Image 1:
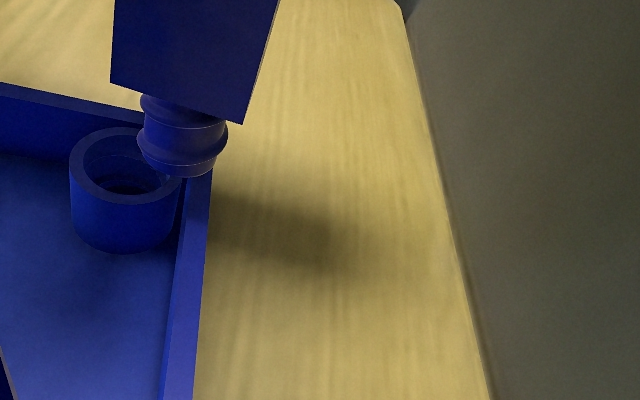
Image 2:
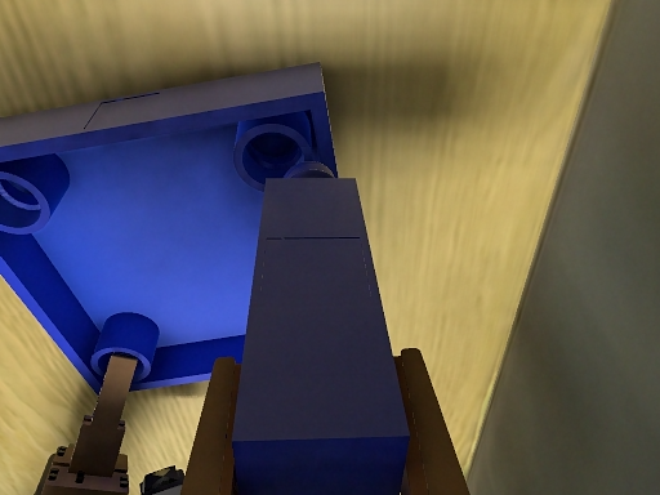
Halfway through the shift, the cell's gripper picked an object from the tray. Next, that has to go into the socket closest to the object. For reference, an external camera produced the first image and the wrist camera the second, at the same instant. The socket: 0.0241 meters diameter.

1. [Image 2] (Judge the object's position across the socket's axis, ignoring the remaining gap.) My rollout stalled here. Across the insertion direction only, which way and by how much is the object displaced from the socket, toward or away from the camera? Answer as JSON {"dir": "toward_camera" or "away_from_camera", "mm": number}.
{"dir": "away_from_camera", "mm": 2.9}
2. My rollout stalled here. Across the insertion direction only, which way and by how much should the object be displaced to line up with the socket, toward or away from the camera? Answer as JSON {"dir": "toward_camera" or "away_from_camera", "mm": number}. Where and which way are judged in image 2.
{"dir": "toward_camera", "mm": 2.9}
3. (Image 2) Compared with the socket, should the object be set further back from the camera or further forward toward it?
Further forward
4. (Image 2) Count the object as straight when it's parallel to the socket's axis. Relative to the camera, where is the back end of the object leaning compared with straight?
Toward the camera
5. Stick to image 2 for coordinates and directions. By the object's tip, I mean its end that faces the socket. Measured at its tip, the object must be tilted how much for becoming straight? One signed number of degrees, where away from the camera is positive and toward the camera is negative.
-7°
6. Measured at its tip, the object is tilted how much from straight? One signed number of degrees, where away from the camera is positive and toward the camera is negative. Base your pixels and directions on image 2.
+7°
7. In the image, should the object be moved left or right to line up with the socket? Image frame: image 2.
Left
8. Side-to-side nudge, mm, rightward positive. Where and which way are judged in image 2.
-14.2 mm
